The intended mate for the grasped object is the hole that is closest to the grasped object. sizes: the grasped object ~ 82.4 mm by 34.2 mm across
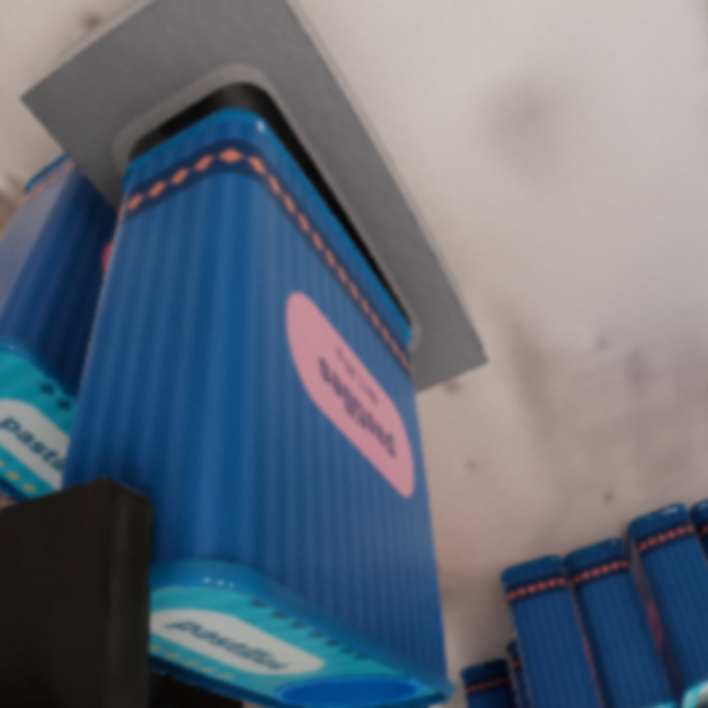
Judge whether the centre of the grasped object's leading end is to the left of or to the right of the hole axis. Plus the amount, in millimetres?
left, 0.2 mm
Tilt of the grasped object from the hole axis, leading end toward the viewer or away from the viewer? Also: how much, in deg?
toward, 10 degrees
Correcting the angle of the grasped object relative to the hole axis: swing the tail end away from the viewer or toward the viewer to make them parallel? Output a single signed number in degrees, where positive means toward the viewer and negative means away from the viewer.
10
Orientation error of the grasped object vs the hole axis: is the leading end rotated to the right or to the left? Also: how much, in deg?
right, 2 degrees
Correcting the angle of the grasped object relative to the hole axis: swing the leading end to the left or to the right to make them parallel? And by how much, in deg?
left, 2 degrees
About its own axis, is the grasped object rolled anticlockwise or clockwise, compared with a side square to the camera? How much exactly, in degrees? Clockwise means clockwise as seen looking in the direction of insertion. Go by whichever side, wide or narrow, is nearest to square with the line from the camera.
anticlockwise, 31 degrees
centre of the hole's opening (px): (281, 251)
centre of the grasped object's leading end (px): (281, 261)
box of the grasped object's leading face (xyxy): [128, 106, 407, 372]
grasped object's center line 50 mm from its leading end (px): (283, 446)
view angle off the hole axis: 32 degrees
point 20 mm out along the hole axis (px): (284, 299)
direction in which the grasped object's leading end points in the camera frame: [0.02, -0.80, 0.60]
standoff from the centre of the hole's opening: 7.2 mm
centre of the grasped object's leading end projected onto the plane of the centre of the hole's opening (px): (280, 245)
